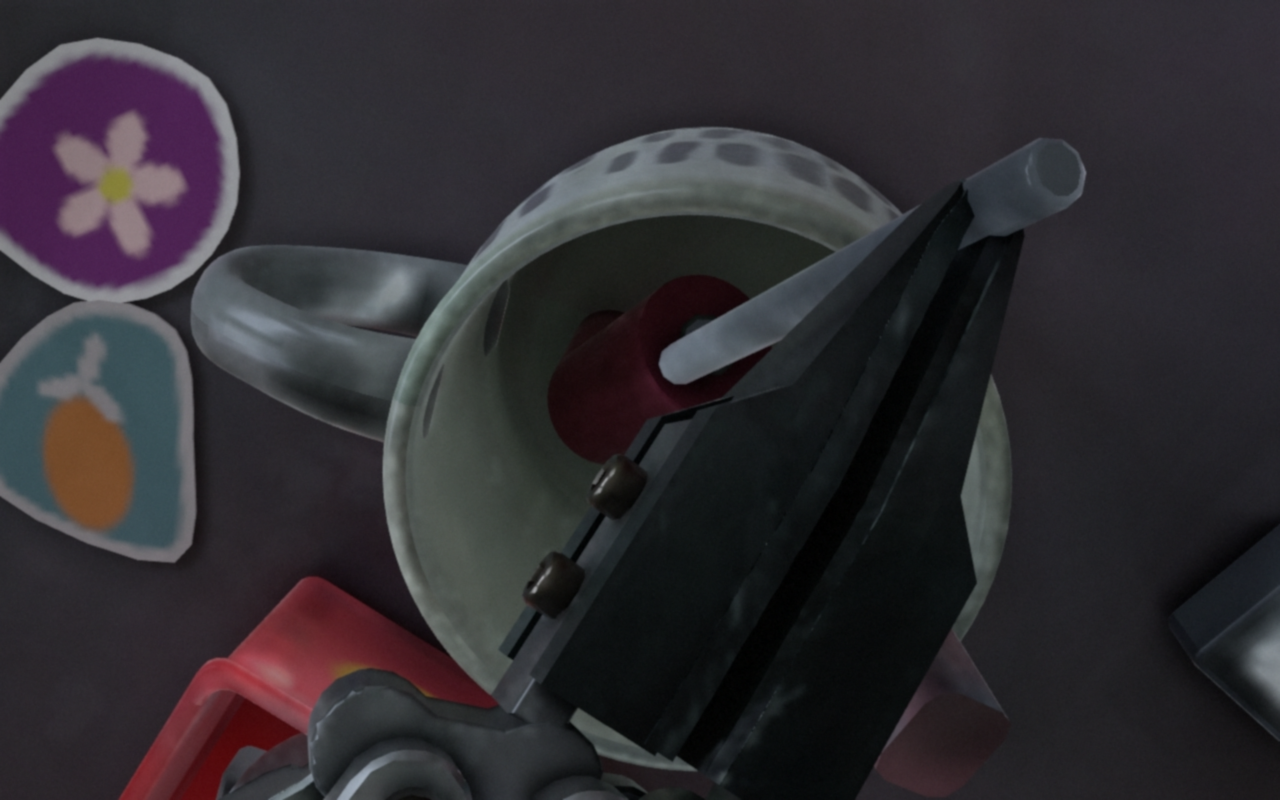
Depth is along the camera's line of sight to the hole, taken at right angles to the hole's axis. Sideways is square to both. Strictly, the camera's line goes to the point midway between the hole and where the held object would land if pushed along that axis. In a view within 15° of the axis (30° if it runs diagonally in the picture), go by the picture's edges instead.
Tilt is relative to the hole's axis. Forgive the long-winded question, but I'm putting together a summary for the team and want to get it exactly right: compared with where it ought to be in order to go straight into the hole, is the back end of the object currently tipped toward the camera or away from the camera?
Toward
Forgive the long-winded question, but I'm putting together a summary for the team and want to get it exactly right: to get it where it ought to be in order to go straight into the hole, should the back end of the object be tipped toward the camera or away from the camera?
Away
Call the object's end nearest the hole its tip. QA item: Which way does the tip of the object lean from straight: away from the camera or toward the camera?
The tip leans 5° away from the camera.
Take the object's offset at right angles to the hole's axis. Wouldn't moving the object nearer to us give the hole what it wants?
No
